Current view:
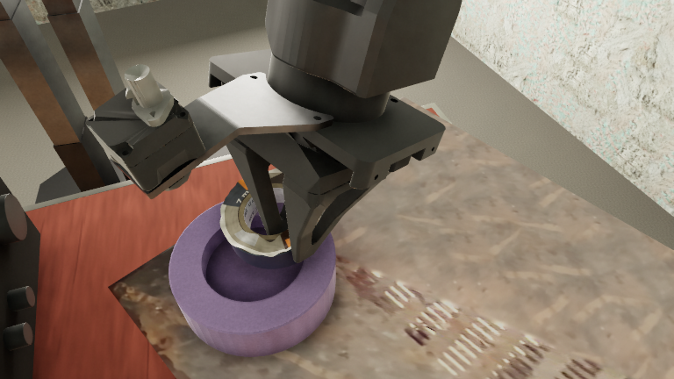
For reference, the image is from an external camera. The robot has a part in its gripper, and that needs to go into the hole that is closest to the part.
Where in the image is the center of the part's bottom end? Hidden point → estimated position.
x=277, y=225
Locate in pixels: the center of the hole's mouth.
x=253, y=255
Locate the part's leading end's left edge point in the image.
x=229, y=237
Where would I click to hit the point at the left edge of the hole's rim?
x=201, y=266
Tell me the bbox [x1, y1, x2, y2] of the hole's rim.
[201, 215, 304, 301]
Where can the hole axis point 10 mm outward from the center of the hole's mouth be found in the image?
x=251, y=246
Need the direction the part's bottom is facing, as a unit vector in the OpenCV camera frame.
[0.07, 0.57, 0.82]
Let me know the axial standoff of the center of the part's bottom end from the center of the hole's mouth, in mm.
5.9 mm
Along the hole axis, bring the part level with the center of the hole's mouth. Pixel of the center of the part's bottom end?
x=277, y=230
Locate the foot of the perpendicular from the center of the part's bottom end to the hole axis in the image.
x=252, y=249
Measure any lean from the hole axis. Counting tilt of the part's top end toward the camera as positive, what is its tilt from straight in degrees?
5°
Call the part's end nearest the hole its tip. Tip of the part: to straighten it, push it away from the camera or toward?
Toward
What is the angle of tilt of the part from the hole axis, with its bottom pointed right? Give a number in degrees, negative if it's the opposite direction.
6
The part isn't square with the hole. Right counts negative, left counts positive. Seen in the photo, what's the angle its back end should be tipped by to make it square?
-6°
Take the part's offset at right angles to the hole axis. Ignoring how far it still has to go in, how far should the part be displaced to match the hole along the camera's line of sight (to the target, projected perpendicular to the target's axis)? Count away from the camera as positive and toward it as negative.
-14.7 mm
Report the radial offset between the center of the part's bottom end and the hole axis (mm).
23.1 mm
